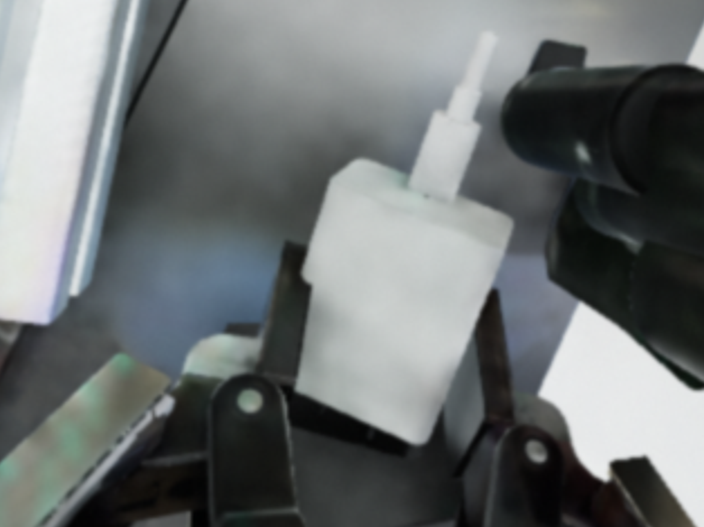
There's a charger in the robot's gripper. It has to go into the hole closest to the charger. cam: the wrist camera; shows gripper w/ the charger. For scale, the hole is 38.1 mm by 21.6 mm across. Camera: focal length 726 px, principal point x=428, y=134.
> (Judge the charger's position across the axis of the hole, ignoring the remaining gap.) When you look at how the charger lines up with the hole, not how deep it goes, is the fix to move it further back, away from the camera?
Yes

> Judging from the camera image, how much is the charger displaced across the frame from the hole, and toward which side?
1.5 mm toward the right

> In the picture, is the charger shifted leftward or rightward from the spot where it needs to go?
It's shifted rightward.

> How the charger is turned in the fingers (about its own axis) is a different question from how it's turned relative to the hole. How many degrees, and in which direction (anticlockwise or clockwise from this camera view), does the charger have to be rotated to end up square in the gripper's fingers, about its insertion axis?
20°, anticlockwise

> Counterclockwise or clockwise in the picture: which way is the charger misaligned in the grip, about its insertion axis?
clockwise

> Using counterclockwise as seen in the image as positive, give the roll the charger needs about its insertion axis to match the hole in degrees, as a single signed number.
11

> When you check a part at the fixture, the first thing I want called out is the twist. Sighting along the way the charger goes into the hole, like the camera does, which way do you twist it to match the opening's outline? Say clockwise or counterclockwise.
counterclockwise

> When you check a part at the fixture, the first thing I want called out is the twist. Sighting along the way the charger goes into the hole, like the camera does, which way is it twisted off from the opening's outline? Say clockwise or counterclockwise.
clockwise
